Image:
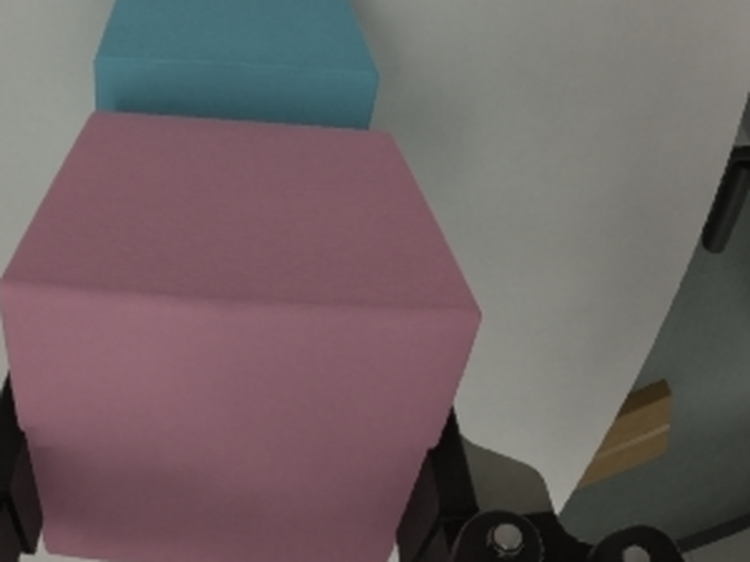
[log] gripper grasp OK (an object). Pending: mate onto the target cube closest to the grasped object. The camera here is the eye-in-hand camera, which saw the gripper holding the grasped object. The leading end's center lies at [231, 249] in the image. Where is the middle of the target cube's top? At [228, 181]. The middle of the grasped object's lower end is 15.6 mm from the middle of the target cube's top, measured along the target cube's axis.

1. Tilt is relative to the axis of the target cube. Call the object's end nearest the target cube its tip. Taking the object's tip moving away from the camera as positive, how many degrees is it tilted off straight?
12°
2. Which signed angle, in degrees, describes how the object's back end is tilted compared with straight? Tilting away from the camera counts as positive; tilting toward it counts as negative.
-12°
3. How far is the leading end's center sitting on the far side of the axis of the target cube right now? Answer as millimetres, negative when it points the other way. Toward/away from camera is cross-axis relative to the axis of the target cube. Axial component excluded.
6.4
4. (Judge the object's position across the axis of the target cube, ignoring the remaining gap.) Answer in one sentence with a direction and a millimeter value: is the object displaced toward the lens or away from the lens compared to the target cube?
It is displaced 6.4 mm away from the lens.
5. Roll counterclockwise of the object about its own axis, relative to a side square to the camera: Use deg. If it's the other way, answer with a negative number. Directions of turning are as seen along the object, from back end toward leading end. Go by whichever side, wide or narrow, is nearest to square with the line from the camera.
-3
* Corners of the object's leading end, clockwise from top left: [90, 108], [393, 130], [347, 361], [97, 345]
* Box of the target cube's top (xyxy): [91, 57, 383, 277]
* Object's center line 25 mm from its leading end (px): [230, 321]
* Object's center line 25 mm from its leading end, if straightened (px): [233, 340]
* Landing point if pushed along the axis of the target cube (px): [231, 203]
